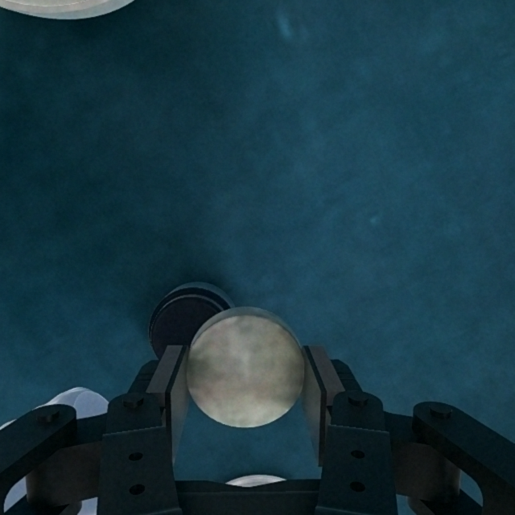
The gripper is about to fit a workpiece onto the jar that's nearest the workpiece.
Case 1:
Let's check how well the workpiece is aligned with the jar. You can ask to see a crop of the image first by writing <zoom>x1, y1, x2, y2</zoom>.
<zoom>50, 140, 350, 440</zoom>
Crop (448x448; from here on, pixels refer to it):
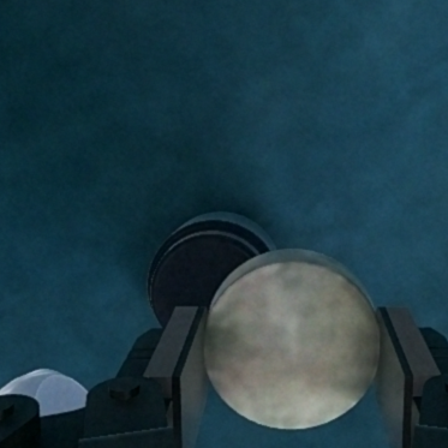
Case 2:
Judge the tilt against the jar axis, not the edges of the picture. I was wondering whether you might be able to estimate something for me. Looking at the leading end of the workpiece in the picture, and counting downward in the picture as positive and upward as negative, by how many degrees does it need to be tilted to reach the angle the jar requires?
+6°
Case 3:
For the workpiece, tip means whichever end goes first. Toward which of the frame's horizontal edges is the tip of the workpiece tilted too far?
Toward the top edge
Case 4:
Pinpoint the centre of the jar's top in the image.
(210,294)
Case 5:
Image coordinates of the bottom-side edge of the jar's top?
(210,353)
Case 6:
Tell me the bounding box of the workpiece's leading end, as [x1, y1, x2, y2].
[207, 248, 375, 406]
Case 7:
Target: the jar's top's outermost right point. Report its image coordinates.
(270,294)
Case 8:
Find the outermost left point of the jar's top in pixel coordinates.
(149,295)
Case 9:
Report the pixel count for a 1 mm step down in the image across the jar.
3.4
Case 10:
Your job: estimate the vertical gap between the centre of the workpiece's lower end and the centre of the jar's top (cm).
3.46 cm
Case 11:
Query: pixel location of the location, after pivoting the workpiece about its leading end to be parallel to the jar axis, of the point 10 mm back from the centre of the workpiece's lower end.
(292,342)
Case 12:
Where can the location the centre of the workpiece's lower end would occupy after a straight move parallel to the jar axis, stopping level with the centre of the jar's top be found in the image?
(290,293)
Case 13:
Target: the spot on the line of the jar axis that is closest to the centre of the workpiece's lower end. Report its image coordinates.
(193,331)
